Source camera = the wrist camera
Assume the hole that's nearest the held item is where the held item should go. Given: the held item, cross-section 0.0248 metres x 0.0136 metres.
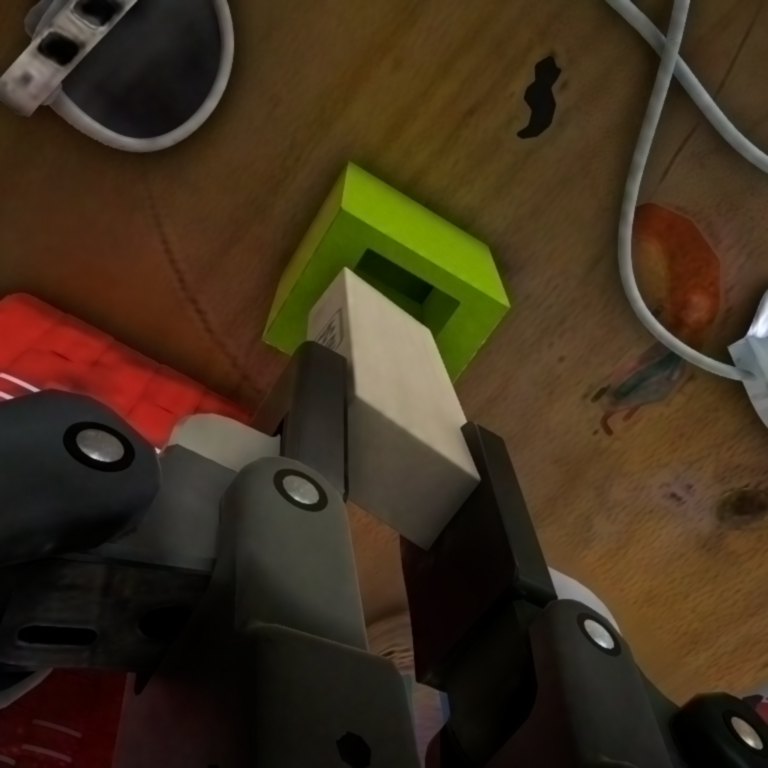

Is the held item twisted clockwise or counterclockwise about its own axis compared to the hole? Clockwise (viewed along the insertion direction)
Clockwise

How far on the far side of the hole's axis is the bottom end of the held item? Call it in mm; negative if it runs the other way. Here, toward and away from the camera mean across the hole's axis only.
-0.2

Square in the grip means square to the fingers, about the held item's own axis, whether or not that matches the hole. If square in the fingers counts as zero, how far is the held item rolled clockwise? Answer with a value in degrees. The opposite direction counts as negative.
+7

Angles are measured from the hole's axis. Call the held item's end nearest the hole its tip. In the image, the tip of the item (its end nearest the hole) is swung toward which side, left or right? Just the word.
left

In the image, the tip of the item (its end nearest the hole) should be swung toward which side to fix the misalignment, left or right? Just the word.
right

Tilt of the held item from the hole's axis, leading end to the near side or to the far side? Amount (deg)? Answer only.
Far side, 7 degrees

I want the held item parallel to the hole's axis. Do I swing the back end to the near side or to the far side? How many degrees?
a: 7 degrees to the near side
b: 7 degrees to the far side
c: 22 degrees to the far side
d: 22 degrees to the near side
b

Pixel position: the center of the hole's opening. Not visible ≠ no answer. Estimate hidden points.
x=398, y=300

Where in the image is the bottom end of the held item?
x=370, y=321

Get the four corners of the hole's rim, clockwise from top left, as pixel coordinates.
x=367, y=247, x=461, y=302, x=426, y=350, x=334, y=299

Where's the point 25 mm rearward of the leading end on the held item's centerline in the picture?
x=376, y=358

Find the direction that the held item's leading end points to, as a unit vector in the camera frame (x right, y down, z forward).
[-0.07, -0.37, 0.93]

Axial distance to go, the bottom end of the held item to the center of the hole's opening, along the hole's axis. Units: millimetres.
12.5 mm

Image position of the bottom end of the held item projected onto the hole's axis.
x=399, y=322

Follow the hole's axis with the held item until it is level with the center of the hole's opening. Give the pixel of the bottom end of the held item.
x=370, y=300
